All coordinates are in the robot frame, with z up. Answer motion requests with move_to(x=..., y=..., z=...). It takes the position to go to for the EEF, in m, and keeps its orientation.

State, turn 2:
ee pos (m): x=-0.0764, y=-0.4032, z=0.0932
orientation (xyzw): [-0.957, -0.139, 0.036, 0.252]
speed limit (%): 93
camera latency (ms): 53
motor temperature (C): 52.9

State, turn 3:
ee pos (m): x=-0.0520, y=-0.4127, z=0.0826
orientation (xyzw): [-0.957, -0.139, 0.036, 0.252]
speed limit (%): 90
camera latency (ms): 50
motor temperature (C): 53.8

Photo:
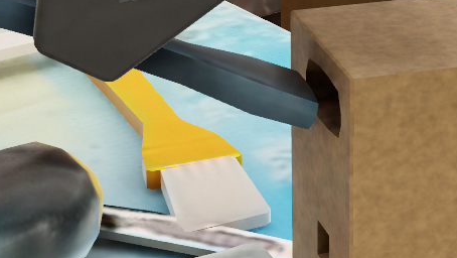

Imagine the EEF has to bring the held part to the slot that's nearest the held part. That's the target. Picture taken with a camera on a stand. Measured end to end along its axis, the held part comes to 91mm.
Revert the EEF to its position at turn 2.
move_to(x=-0.0764, y=-0.4032, z=0.0932)
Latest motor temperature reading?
53.8 C
